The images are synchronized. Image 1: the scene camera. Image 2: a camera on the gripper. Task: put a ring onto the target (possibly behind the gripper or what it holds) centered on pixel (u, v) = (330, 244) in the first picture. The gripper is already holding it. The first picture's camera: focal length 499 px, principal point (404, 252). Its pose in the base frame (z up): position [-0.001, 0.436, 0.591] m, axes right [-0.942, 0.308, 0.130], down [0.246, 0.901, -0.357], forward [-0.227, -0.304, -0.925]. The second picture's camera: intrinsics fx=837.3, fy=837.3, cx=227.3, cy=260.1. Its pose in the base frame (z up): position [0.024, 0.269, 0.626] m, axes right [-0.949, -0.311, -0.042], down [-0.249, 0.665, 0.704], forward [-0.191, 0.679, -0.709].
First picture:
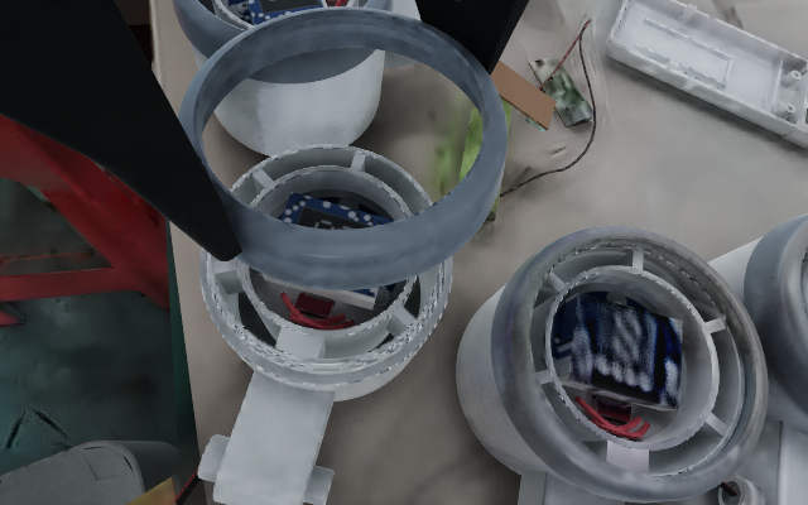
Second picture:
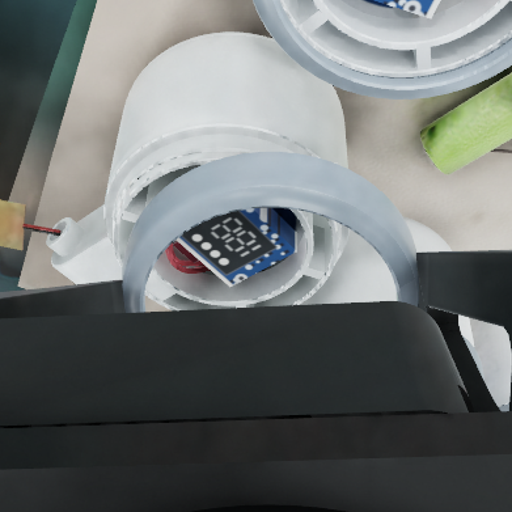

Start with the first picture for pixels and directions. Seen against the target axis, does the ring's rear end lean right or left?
Left
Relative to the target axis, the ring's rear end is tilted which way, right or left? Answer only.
Left
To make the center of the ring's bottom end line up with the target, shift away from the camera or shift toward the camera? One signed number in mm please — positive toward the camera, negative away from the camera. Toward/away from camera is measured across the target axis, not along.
12.9
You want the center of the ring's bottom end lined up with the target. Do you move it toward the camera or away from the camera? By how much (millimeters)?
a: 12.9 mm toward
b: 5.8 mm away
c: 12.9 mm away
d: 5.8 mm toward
a
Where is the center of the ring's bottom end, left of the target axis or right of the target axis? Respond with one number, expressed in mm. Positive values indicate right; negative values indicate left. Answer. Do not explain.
3.3
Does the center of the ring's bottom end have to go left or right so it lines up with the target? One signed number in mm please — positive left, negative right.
3.3
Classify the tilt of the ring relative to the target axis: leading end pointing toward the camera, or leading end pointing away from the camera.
Toward
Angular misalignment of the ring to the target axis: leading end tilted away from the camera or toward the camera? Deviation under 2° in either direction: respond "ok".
Toward
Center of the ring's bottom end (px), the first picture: (347, 149)
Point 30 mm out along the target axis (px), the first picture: (328, 175)
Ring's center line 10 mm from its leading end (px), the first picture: (344, 112)
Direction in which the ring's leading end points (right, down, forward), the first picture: [-0.04, 0.47, 0.88]
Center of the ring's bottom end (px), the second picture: (269, 279)
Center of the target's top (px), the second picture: (225, 248)
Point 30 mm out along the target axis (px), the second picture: (218, 351)
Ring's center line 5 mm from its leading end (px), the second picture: (269, 294)
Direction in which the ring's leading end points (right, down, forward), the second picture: [0.04, -0.59, 0.81]
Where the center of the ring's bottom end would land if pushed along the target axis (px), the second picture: (270, 221)
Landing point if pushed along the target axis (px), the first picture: (345, 192)
